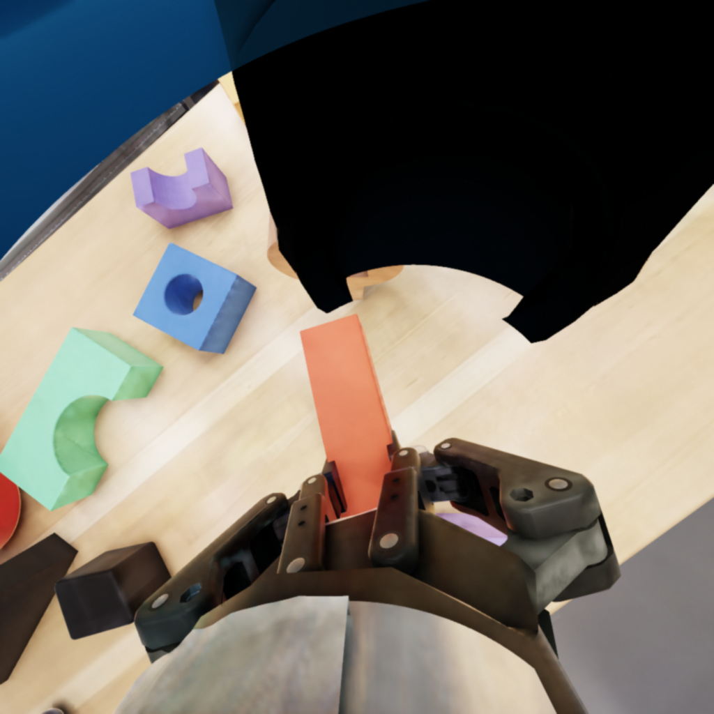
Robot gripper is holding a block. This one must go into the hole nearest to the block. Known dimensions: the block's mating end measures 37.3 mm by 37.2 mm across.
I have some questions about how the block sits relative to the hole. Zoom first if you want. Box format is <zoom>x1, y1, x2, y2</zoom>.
<zoom>210, 230, 570, 590</zoom>
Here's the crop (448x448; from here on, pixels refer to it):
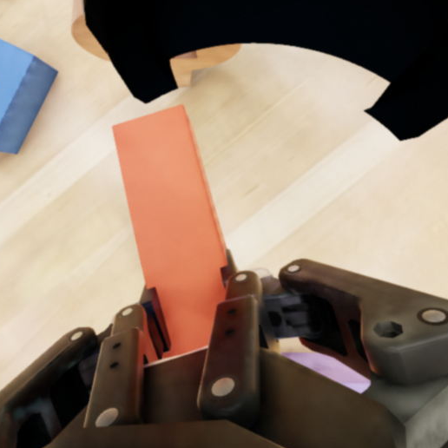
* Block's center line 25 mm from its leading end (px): (166,170)
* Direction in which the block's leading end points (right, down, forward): [-0.25, -0.93, 0.26]
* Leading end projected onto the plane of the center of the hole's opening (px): (159,47)

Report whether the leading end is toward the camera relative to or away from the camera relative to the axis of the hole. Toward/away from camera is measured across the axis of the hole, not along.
Away
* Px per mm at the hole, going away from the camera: 0.7
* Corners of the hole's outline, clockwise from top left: (109,30), (191,29), (197,58), (131,58)

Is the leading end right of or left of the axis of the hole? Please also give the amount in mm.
0.9 mm right

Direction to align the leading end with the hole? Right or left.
Left
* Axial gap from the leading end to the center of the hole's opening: 43.3 mm

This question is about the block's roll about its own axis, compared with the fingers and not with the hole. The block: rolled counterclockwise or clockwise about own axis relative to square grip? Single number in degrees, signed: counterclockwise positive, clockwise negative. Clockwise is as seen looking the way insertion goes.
0
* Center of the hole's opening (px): (157,45)

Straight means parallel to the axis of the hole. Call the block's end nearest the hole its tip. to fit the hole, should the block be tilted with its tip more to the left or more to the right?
right

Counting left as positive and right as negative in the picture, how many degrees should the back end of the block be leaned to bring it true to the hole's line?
16°

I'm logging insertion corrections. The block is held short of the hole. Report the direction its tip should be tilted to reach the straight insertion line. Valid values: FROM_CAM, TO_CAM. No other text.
TO_CAM

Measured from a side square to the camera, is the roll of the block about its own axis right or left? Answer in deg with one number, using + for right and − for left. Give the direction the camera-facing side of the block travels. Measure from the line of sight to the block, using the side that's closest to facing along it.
-8
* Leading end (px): (155,126)
